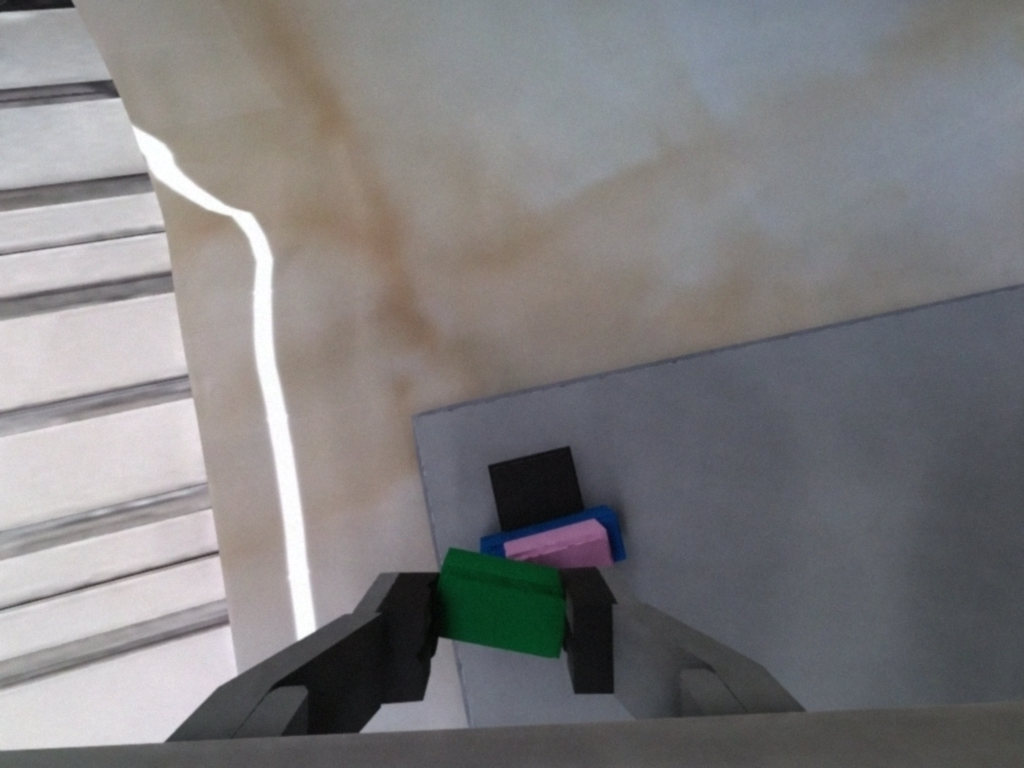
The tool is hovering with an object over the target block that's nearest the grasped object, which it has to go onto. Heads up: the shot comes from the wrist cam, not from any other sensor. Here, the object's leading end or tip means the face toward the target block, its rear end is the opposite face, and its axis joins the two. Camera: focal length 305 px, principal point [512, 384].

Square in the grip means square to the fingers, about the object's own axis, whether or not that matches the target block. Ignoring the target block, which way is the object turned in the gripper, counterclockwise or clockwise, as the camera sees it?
It's turned clockwise in the gripper.
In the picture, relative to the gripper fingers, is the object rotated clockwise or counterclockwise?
It's rotated clockwise.
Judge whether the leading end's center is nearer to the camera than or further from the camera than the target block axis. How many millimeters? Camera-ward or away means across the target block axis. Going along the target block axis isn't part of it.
Nearer, 6.2 mm
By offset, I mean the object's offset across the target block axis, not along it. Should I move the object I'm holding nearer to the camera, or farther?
I should move it farther.
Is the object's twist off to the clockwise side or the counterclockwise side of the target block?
clockwise
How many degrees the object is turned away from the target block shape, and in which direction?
23.7° clockwise
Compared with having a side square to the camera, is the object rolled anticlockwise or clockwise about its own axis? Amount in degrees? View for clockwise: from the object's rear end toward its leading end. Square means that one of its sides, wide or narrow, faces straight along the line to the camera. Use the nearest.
Clockwise, 12.1°
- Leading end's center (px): [500, 588]
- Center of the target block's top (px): [564, 572]
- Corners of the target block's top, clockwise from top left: [510, 561], [605, 535], [616, 582], [520, 610]
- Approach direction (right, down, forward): [-0.10, 0.10, 0.99]
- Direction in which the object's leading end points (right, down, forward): [-0.04, 0.08, 1.00]
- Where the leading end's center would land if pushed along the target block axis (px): [499, 575]
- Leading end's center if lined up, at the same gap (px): [571, 584]
